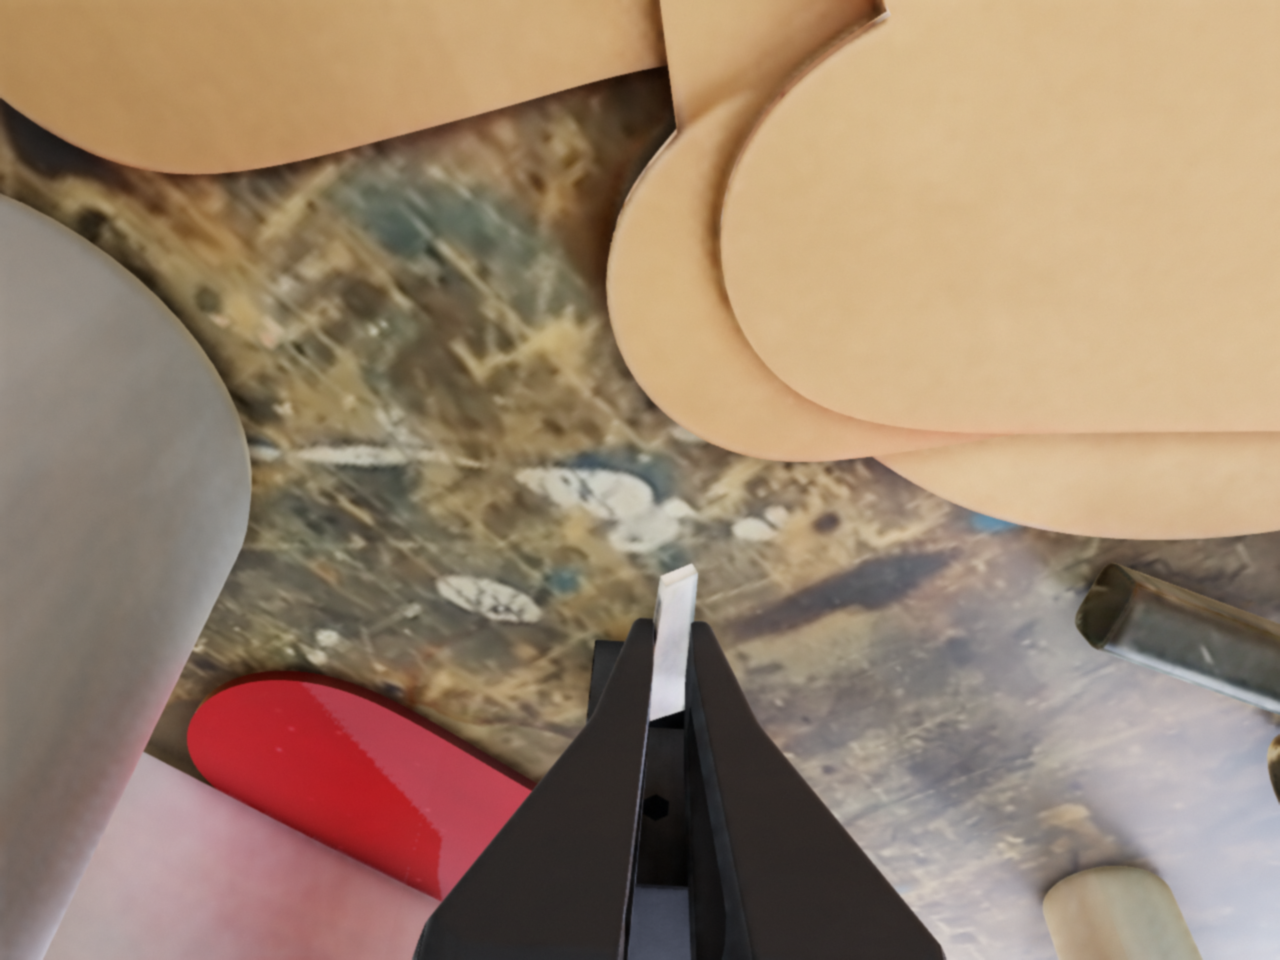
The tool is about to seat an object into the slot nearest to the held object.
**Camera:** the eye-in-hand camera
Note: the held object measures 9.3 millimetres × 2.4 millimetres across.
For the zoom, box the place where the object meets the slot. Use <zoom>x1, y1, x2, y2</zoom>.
<zoom>580, 590, 780, 790</zoom>
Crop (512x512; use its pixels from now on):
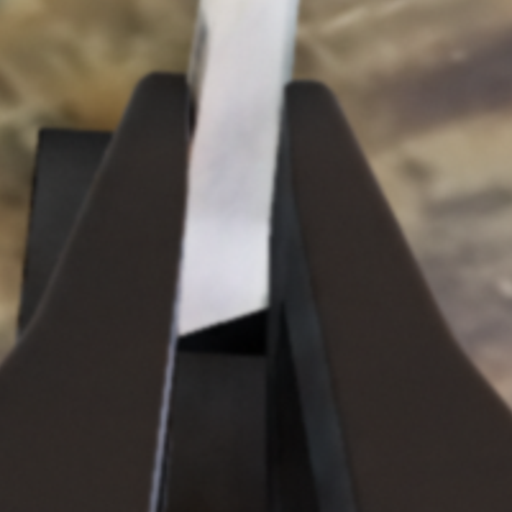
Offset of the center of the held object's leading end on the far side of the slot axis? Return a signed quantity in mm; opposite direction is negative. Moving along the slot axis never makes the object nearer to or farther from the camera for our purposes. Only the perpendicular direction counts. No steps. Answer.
-2.3
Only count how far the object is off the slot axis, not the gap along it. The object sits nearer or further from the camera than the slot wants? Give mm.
Nearer, 2.3 mm.
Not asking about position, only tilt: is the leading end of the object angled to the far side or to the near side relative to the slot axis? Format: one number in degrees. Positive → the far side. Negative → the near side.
+2
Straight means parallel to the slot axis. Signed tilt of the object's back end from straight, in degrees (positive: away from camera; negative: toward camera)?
-2°
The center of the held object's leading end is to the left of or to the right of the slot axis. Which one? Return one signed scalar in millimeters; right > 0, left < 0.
+0.6
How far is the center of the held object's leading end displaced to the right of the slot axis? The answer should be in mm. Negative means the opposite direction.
+0.6
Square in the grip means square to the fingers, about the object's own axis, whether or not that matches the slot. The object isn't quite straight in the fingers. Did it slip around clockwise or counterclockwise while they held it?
It slipped around counterclockwise, 24 degrees.
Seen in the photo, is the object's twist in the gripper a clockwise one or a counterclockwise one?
It's a counterclockwise twist.
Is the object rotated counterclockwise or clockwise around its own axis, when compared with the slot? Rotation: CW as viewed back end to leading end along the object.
counterclockwise
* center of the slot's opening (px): (200, 324)
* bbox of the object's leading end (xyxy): [146, 283, 272, 342]
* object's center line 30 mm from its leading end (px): (243, 36)
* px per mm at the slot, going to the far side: 10.4
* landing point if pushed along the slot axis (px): (206, 349)
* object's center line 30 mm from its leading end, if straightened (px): (235, 24)
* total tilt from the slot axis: 2 degrees
